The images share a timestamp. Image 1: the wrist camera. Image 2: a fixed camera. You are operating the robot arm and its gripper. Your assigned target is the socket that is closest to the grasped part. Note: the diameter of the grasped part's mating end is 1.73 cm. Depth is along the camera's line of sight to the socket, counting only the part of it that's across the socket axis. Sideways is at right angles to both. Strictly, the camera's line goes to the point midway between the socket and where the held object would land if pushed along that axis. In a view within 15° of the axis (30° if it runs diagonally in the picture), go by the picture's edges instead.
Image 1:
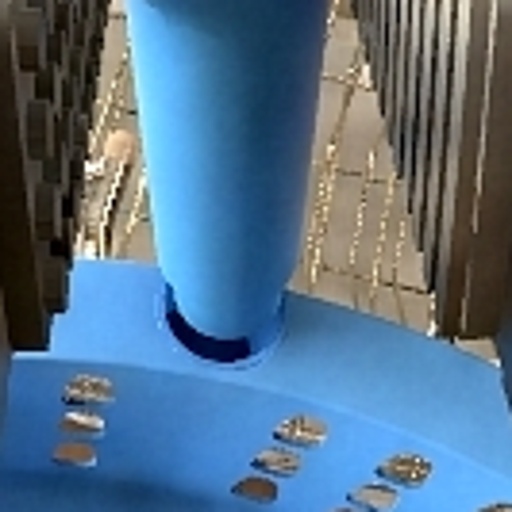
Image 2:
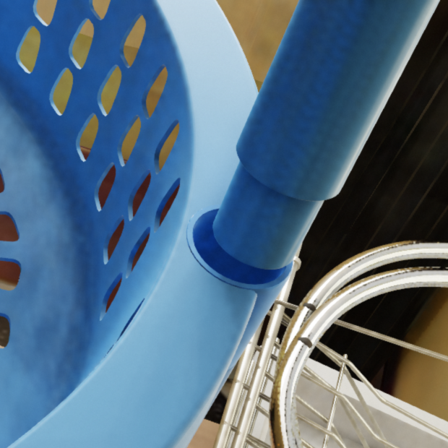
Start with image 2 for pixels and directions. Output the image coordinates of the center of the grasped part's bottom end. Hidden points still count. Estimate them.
[252, 242]
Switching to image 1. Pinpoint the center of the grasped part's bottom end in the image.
[228, 292]
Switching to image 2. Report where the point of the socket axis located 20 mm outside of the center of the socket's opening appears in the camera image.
[277, 173]
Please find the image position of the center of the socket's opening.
[240, 245]
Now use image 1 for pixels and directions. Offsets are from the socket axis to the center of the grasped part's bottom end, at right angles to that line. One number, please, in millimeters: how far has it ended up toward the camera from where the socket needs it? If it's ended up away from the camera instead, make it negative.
-2 mm
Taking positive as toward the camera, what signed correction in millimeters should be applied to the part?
+2 mm
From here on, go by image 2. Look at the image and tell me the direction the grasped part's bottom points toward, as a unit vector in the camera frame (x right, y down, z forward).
[-0.33, 0.76, 0.56]
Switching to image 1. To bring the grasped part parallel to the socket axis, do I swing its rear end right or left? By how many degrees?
10 deg right
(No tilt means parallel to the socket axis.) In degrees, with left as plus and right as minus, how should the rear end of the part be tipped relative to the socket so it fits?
-10°
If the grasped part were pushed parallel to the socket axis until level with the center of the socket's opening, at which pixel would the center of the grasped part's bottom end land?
[226, 296]
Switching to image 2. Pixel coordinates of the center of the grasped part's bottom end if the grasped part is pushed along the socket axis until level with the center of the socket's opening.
[249, 248]
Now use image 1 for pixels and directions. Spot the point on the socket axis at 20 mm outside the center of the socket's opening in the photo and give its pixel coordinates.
[247, 261]
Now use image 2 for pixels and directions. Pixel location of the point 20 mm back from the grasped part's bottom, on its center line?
[292, 159]
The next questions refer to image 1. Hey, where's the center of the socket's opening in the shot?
[224, 306]
